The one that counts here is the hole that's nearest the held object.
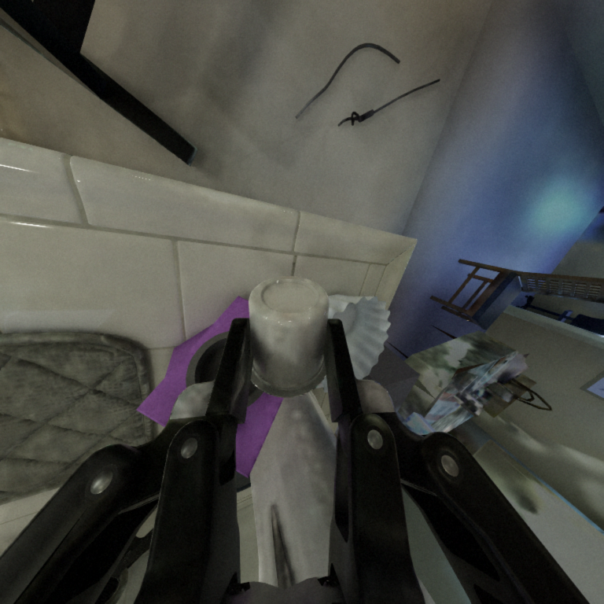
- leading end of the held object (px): [288, 354]
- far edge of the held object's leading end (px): [278, 325]
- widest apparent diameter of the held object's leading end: 84 px
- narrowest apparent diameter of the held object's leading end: 73 px
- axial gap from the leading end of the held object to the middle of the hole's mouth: 3.89 cm
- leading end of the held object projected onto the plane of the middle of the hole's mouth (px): [283, 372]

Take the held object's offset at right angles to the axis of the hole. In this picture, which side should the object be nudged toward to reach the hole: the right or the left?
It should be nudged toward the left.

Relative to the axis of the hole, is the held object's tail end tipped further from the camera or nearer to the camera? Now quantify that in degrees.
further, 16°

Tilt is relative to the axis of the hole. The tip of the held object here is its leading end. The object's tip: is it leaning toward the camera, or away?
toward

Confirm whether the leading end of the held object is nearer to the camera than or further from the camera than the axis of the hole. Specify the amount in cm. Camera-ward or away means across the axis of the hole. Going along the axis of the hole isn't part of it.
nearer, 1.45 cm

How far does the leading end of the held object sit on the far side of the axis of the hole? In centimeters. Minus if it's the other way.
-1.45
